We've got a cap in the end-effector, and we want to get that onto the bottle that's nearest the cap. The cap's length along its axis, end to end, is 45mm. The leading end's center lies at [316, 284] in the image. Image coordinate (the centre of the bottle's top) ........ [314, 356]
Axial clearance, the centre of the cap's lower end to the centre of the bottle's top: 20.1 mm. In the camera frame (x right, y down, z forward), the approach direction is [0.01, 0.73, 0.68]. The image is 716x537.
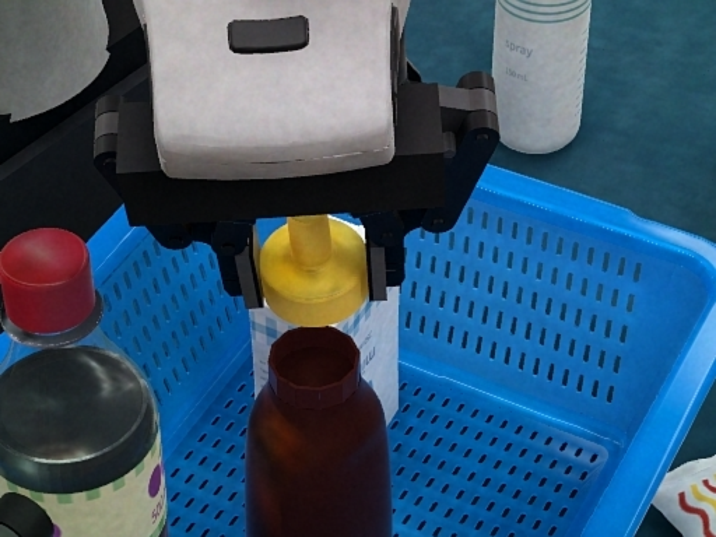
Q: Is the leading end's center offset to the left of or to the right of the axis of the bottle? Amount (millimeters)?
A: 1.7 mm right
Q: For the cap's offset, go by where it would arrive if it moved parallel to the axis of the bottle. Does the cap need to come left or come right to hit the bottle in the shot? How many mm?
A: Left, 1.7 mm
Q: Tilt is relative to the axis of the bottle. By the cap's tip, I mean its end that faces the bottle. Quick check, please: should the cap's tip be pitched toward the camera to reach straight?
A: Yes
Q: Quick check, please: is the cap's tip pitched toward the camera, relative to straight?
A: No
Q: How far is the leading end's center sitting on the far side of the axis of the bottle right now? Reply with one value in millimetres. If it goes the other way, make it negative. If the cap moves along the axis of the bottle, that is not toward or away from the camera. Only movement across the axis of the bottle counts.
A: +17.9
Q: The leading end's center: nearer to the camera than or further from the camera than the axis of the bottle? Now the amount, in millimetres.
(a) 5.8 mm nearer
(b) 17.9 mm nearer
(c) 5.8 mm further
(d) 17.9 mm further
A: d
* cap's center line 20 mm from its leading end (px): [311, 250]
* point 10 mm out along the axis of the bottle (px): [313, 337]
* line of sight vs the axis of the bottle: 44°
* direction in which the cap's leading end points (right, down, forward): [0.07, 0.63, 0.78]
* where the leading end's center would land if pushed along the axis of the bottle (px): [317, 323]
